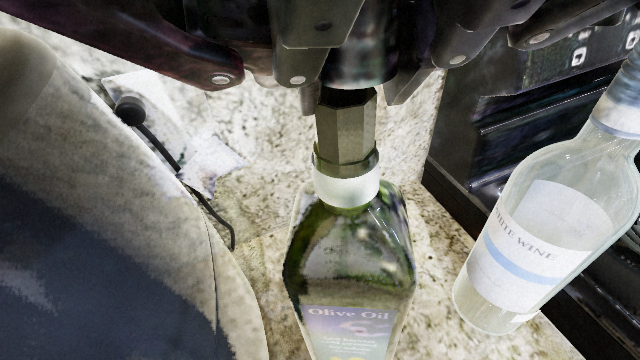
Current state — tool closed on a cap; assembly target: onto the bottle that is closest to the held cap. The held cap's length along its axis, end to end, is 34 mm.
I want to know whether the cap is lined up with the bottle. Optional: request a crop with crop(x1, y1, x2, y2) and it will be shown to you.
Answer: crop(240, 0, 420, 180)
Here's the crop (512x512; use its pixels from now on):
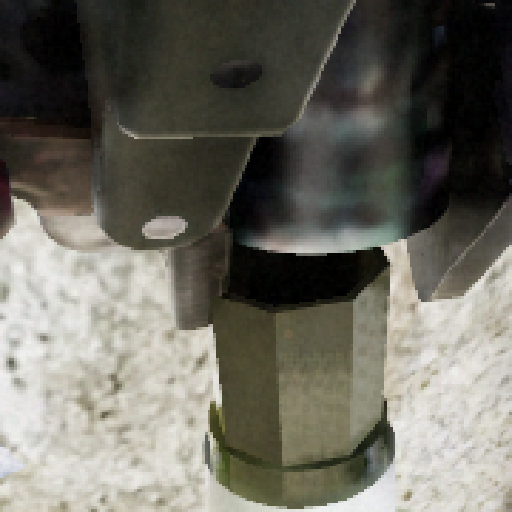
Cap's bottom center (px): (324, 199)
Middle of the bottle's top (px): (291, 259)
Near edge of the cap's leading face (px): (327, 254)
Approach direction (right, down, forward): [0.08, 0.70, 0.71]
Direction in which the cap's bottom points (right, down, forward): [0.09, 0.74, 0.67]
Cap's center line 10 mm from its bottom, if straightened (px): (324, 118)
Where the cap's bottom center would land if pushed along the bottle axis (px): (324, 251)

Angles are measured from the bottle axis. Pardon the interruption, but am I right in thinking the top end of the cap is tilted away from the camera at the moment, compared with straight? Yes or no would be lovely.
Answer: Yes

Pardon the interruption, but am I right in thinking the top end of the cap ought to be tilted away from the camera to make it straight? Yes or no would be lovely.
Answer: No

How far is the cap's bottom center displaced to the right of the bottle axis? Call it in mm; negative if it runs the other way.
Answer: 4.3

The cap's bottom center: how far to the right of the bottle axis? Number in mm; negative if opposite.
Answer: 4.3

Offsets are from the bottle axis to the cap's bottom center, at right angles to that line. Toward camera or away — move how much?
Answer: 1.8 mm toward the camera.

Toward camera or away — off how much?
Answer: 1.8 mm away from the camera.
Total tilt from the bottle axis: 3°
